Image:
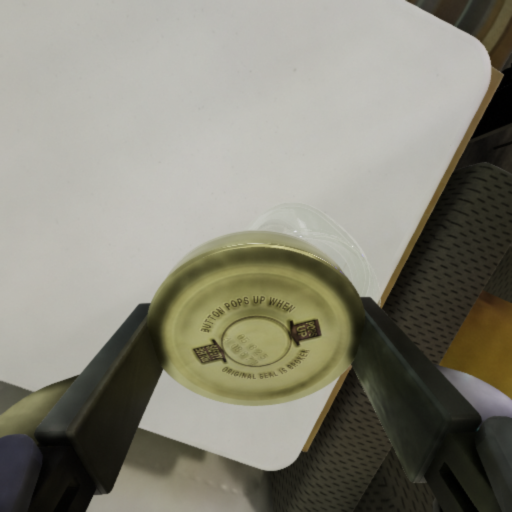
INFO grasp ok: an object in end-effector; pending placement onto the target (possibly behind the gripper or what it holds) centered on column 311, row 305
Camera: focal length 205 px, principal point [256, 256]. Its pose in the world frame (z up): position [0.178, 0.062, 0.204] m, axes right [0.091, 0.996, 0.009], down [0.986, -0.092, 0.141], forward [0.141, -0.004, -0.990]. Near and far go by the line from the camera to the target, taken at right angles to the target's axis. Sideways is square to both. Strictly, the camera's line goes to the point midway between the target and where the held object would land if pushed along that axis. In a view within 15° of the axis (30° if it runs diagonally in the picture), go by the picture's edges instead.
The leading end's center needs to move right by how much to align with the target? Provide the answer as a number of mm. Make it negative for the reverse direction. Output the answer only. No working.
21

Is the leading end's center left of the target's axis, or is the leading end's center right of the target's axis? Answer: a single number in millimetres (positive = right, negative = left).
-21

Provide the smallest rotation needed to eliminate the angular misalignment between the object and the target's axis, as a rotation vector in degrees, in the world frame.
[-1, -17, 0]

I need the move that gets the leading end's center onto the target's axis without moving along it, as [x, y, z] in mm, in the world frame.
[1.1, 22.1, 0.0]

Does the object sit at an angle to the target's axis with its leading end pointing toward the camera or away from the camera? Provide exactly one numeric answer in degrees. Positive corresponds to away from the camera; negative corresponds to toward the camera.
-16

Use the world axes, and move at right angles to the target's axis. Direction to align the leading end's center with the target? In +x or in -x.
+x

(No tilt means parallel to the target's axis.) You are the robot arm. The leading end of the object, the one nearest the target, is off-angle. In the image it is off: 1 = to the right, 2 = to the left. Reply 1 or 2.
1

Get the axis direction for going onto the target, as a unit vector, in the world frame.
[0.00, 0.00, -1.00]

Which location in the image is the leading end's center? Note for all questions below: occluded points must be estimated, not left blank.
[256, 318]

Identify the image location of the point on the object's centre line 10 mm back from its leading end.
[256, 342]

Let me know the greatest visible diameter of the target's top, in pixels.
143 px

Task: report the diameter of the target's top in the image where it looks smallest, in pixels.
134 px

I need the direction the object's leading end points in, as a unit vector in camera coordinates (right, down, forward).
[-0.02, -0.43, 0.90]

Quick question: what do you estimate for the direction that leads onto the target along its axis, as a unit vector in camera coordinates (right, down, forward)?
[-0.01, -0.14, 0.99]

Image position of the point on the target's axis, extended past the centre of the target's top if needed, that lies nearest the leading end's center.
[319, 316]

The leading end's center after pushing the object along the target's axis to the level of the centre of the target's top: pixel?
[256, 307]

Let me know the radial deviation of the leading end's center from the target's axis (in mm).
22 mm
